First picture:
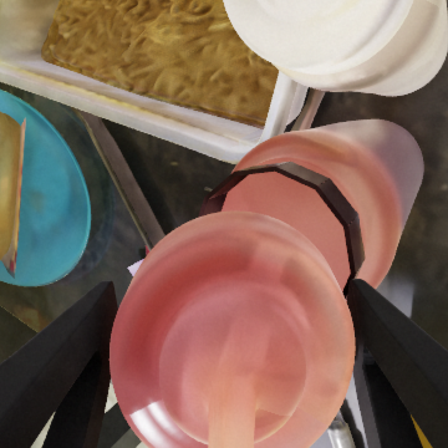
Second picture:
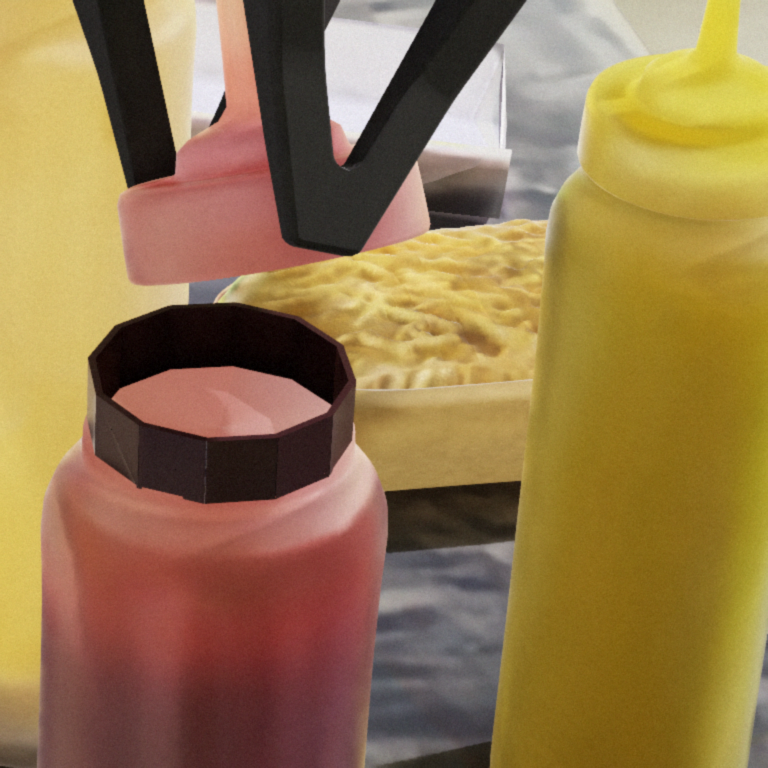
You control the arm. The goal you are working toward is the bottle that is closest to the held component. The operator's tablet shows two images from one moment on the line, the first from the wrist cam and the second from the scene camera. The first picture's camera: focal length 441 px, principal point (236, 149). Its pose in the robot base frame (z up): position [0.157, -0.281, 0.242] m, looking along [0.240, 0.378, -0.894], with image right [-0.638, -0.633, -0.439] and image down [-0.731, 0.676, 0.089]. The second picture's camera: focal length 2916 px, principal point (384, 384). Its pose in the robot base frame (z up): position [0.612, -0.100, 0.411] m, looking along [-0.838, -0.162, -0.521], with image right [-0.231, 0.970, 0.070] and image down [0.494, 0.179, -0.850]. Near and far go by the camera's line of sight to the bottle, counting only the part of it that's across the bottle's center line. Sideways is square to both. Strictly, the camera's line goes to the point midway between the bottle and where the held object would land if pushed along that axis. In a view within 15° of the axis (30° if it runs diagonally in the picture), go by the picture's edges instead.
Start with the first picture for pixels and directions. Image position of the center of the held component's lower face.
(232, 322)
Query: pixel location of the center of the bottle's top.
(267, 252)
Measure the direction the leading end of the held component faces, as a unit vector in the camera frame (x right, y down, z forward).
[0.00, -0.10, 0.99]
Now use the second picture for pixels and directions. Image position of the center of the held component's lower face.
(280, 257)
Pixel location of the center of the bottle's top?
(220, 368)
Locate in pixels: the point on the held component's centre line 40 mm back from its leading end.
(243, 43)
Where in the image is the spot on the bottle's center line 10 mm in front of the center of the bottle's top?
(223, 322)
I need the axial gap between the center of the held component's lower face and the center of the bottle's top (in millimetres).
21 mm
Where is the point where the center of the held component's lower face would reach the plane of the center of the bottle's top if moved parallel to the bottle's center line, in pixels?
(274, 356)
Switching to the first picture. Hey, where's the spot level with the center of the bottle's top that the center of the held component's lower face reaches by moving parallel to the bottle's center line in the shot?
(265, 289)
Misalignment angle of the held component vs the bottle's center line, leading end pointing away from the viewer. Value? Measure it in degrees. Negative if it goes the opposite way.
19
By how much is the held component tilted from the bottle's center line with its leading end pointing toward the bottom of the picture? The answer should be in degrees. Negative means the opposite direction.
-18
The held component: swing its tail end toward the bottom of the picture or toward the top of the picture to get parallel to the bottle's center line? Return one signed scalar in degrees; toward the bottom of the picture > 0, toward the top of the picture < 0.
-18
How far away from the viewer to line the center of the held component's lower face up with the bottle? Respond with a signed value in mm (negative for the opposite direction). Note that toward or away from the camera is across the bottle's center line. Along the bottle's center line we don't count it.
-8
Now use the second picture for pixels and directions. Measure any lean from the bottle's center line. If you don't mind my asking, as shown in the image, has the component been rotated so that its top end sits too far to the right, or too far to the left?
Its top end sits 13° too far to the left.
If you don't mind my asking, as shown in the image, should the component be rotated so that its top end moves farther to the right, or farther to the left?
Its top end should move 13° farther to the right.
